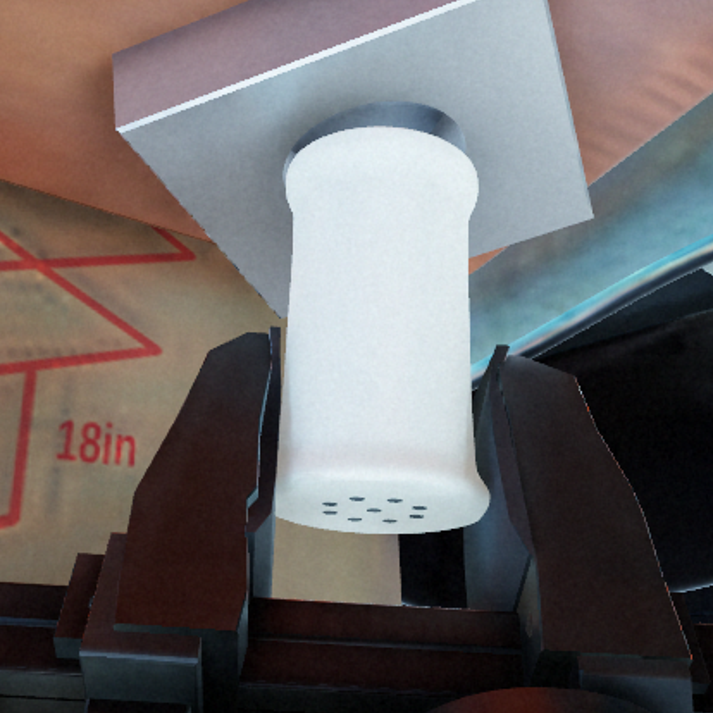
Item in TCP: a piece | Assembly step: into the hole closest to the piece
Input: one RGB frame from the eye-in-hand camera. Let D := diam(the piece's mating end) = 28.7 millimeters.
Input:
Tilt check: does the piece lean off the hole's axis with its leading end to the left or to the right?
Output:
right
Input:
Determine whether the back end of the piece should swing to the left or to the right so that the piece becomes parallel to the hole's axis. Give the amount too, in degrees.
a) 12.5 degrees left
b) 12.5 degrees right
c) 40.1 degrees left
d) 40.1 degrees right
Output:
b
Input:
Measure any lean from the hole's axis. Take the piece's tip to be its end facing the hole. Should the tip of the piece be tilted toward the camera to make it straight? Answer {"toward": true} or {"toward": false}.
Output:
{"toward": false}
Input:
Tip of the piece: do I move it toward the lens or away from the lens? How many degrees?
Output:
Away from the lens, 4.0°
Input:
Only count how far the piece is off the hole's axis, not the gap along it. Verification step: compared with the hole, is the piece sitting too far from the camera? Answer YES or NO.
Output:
NO
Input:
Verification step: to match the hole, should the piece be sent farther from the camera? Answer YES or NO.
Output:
YES
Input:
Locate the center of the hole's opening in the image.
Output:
(375, 165)
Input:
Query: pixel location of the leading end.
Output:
(381, 179)
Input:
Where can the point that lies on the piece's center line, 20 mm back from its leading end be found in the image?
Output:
(378, 299)
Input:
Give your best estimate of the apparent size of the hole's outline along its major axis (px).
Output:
185
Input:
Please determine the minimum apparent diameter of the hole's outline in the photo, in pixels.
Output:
114
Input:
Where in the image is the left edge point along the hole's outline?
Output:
(285, 187)
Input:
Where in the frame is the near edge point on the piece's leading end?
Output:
(366, 123)
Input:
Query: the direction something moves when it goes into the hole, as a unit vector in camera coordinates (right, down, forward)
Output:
[-0.16, -0.81, 0.57]
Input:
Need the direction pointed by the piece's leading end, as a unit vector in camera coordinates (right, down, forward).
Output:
[0.04, -0.88, 0.48]
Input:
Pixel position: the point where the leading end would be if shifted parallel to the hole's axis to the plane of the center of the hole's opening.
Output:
(372, 140)
